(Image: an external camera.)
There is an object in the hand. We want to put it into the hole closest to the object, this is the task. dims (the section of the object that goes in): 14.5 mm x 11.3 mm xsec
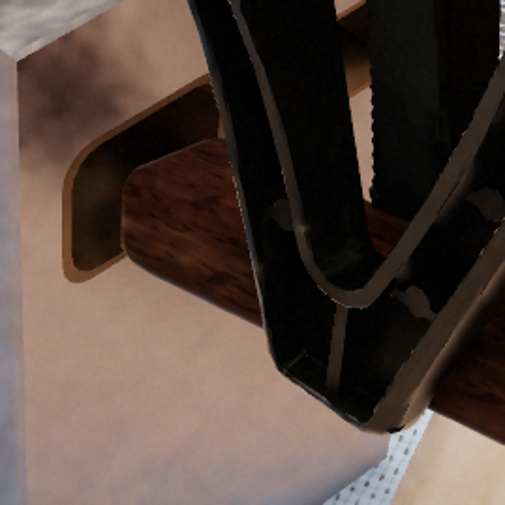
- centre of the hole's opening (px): (146,178)
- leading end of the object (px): (165,194)
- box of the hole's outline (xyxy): [71, 71, 222, 283]
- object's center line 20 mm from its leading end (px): (317,265)
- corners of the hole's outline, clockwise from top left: (71,161), (222,71), (214,194), (71,283)
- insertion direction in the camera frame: [-0.61, -0.55, 0.56]
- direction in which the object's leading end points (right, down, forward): [-0.62, -0.39, 0.68]
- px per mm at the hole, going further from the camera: 5.2
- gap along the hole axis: 5 mm
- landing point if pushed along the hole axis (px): (132,169)

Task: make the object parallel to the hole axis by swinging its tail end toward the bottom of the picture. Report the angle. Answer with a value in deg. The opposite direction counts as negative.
9

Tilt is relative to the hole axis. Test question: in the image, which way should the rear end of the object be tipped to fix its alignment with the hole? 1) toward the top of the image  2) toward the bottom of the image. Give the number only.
2

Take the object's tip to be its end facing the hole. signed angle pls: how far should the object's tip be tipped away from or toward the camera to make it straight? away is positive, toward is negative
-8°

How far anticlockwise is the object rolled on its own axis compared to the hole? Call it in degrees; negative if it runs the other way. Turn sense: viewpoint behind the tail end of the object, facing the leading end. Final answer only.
-12

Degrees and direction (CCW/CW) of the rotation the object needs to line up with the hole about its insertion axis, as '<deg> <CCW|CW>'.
12 CCW

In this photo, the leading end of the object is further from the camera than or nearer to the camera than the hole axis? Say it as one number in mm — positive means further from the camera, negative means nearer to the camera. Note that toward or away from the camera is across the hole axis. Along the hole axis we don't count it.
-3
